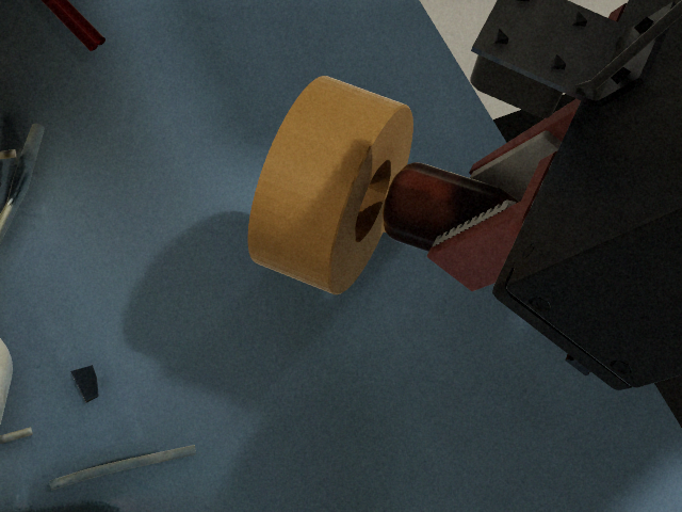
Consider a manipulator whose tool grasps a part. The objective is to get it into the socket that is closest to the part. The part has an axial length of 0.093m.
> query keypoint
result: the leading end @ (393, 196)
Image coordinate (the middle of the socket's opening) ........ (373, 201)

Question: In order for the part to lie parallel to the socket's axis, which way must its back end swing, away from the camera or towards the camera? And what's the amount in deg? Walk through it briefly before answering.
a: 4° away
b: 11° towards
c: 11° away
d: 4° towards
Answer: If it were straight, the part would be seen about 78° from end-on
It's seen about 74° from end-on
Its back end leans 78 - 74 = 4° towards the camera, so its leading end points away from the camera
Answer: a
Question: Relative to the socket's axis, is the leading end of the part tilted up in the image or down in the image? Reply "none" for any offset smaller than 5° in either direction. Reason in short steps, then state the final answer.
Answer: Leading end at (393, 196)
20 mm back along its center line: (450, 215)
If it were straight, that would be at (450, 218)
The difference has a component of 2.7 px up in the image
At about 3.15 px/mm, that's 2.7 / 3.15 = 0.9 mm
Its back end leans asin(0.9 / 20) = 3° that way, so its leading end points down in the image
Answer: none
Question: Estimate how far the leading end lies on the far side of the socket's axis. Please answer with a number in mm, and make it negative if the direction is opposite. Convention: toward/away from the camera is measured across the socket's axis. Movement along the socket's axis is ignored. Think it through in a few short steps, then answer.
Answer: Leading end at (393, 196), socket at (373, 201)
Gap along the axis ≈ 6.6 mm
Pushed straight in, it lands at (374, 189)
Its miss has a component of 2.9 px towards the camera
Scale that way ≈ 0.7 px/mm
Offset = 2.9 / 0.7 = 4.1 mm
Answer: -4.1
